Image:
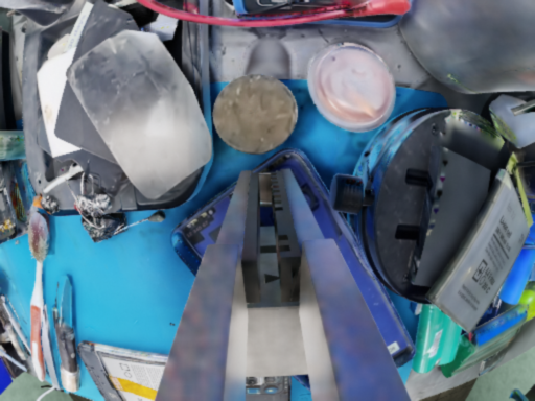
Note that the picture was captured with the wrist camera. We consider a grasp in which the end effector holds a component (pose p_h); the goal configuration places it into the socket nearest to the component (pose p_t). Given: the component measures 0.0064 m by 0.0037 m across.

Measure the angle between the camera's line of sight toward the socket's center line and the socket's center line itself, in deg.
68°
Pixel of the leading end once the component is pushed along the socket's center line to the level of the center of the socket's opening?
(268,248)
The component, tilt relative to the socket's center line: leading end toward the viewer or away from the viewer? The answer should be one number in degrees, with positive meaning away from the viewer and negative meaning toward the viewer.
-1
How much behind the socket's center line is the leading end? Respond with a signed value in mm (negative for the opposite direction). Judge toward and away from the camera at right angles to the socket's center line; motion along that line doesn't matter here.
1
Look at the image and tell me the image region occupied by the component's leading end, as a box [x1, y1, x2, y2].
[258, 205, 275, 207]
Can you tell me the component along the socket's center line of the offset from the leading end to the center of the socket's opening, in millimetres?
17 mm
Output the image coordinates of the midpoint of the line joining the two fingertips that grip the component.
(266,186)
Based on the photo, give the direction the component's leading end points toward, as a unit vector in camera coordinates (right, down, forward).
[0.04, 0.98, 0.18]
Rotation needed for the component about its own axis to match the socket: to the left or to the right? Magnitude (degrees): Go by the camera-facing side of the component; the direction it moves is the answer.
Hard to tell from this view: somewhere between 3° left and 26° right. I'd look again from closer, or from another side.
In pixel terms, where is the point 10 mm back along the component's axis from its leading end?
(266,180)
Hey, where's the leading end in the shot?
(267,206)
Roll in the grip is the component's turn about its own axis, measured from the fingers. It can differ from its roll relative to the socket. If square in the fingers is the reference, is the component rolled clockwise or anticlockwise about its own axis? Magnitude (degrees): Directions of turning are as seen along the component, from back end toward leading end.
Unclear from this view: somewhere between 16° clockwise and 14° anticlockwise. I'd look again from closer, or from another side.
